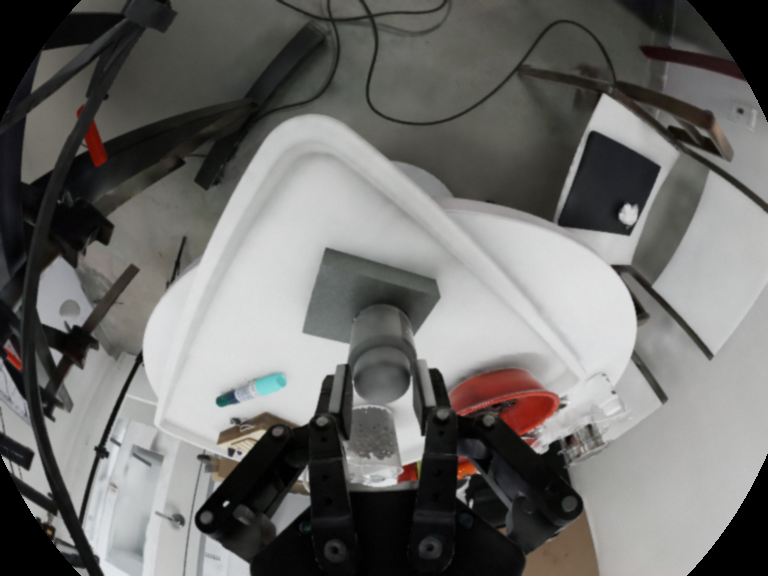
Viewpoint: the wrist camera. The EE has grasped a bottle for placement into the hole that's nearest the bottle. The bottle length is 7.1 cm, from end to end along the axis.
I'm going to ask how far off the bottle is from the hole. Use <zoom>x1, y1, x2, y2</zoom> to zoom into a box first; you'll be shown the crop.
<zoom>300, 260, 500, 460</zoom>
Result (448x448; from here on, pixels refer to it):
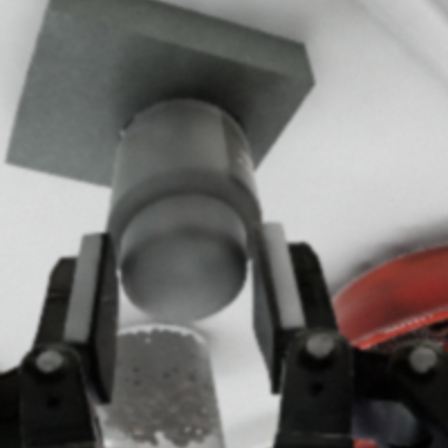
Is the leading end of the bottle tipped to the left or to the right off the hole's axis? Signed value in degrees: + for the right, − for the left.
1
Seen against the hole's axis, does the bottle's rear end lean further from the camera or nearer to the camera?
nearer
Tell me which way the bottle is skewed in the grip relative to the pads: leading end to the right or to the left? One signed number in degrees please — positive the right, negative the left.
0
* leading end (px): (182, 154)
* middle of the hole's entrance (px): (183, 144)
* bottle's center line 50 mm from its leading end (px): (183, 230)
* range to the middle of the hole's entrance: 22.6 cm
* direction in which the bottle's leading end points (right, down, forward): [-0.01, -0.27, 0.96]
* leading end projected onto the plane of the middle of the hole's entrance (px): (181, 137)
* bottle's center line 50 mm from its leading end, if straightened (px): (188, 283)
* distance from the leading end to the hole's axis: 3.3 mm
